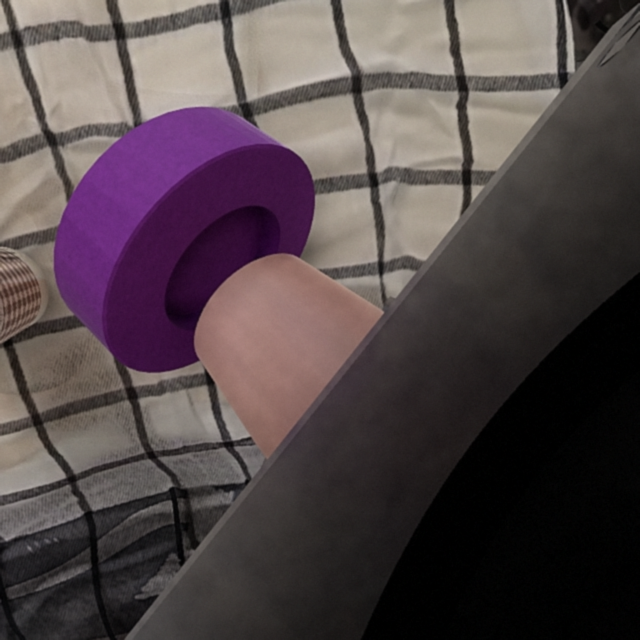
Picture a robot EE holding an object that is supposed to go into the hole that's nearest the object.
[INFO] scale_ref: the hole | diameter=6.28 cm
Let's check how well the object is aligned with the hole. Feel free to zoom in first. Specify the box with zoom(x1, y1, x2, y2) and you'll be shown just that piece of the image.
zoom(40, 170, 360, 490)
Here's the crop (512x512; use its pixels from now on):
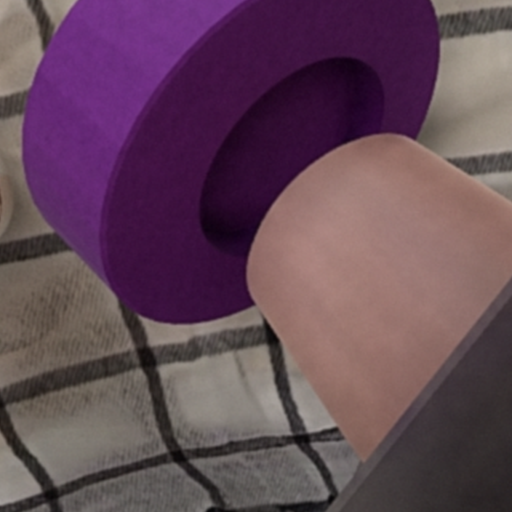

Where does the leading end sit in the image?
(341, 225)

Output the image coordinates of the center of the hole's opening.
(300, 162)

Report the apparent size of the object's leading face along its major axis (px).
222

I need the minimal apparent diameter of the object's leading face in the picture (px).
122

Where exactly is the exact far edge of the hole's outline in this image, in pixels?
(341, 198)

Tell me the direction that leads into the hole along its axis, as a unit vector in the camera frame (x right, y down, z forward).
[-0.74, -0.60, 0.31]

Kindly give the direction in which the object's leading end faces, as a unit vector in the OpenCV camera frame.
[-0.68, -0.59, 0.44]

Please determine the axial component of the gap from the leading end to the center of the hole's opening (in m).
0.019

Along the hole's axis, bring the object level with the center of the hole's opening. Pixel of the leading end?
(294, 185)

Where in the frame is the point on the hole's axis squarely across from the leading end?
(349, 203)

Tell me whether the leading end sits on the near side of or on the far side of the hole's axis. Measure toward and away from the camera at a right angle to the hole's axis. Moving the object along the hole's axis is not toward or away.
Far side

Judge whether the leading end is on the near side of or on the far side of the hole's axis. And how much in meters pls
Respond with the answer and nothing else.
0.005 m to the far side

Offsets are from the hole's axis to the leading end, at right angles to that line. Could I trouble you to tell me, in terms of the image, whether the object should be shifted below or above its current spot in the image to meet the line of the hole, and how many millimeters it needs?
Above, 6 mm

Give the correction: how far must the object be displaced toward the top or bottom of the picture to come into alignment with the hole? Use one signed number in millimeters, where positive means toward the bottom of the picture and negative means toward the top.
-6 mm

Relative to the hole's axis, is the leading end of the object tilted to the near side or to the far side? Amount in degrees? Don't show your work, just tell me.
7.9° to the far side

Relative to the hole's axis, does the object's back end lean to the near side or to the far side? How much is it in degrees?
7.9° to the near side
